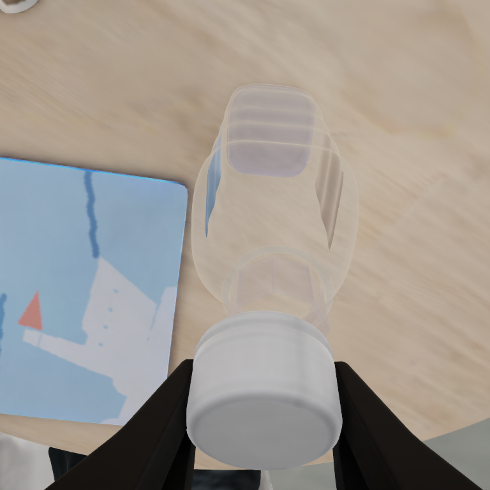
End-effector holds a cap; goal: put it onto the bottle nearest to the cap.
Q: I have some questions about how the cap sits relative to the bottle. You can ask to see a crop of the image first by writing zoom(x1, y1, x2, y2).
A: zoom(110, 210, 380, 480)
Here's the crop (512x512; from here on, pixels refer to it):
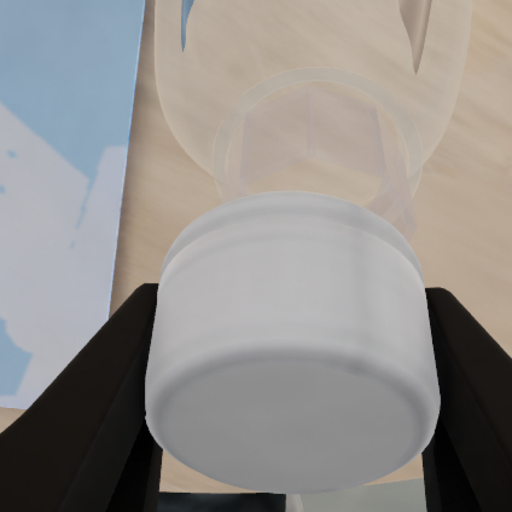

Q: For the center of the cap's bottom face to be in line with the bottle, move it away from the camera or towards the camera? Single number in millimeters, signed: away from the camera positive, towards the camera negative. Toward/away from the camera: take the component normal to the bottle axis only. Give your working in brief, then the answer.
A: Leading end at (291, 268), bottle at (316, 231)
Gap along the axis ≈ 9.3 mm
Pushed straight on, it lands at (291, 222)
Its miss has a component of 9.8 px towards the camera
Scale that way ≈ 5.84 px/mm
Offset = 9.8 / 5.84 = 1.7 mm
=> +1.7

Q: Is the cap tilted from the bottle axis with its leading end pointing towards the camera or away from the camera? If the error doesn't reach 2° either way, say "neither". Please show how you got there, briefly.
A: If it were straight, the cap would be seen about 41° from end-on
It's seen about 52° from end-on
Its rear end leans 52 - 41 = 11° away from the camera, so its leading end points towards the camera
=> Towards

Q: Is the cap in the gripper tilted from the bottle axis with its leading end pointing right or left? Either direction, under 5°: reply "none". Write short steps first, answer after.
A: Leading end at (291, 268)
20 mm back along its center line: (289, 417)
If it were straight, that would be at (291, 395)
The difference has a component of 2.9 px left
At about 9.29 px/mm, that's 2.9 / 9.29 = 0.3 mm
Its rear end leans asin(0.3 / 20) = 1° that way, so its leading end points right
=> none
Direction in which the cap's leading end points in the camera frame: [0.04, -0.63, 0.78]
